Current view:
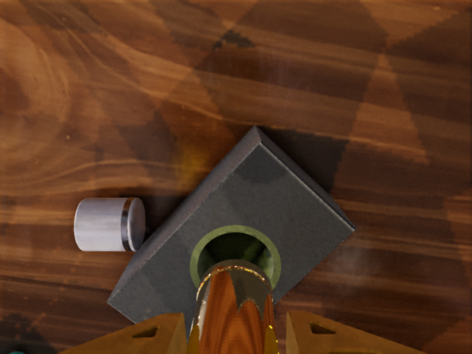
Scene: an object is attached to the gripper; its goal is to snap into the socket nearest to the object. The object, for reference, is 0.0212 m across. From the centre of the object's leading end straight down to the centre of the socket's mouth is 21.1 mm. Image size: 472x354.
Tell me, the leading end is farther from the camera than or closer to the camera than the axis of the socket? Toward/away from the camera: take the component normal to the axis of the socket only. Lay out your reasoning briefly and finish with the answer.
Leading end at (235, 292), socket at (235, 267)
Gap along the axis ≈ 21.1 mm
Pushed straight in, it lands at (235, 258)
Its miss has a component of 9.3 px closer to the camera
Scale that way ≈ 2.65 px/mm
Offset = 9.3 / 2.65 = 3.5 mm
Final answer: Closer
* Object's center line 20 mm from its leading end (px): (233, 339)
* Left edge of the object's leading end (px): (198, 292)
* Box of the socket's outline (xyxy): [197, 232, 273, 301]
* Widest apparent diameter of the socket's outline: 76 px
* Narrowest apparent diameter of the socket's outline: 68 px
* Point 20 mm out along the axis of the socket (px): (235, 301)
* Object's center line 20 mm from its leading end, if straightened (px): (235, 340)
